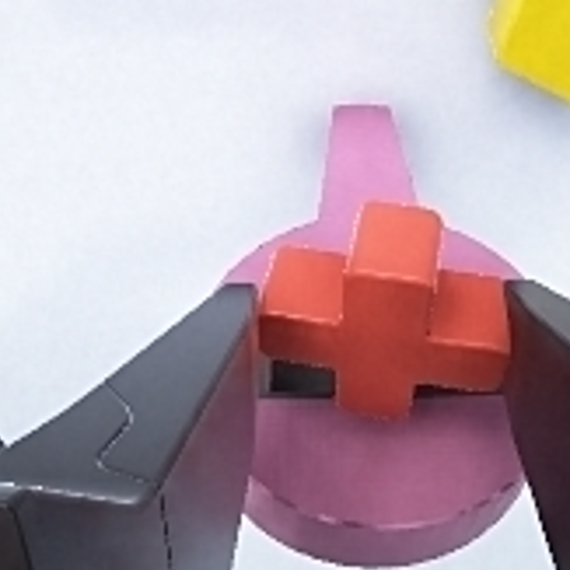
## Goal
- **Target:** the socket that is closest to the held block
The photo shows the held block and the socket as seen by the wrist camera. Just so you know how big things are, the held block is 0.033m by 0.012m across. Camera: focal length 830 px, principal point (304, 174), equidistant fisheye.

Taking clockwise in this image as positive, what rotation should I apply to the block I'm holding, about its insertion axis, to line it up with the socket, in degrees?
-12°

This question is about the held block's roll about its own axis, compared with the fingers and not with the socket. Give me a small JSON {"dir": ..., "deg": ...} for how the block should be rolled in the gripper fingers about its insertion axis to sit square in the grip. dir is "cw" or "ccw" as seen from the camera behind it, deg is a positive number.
{"dir": "ccw", "deg": 12}

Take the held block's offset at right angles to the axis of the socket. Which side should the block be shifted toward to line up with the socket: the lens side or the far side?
the far side

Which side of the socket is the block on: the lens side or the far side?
the lens side

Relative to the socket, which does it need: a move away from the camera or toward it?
away
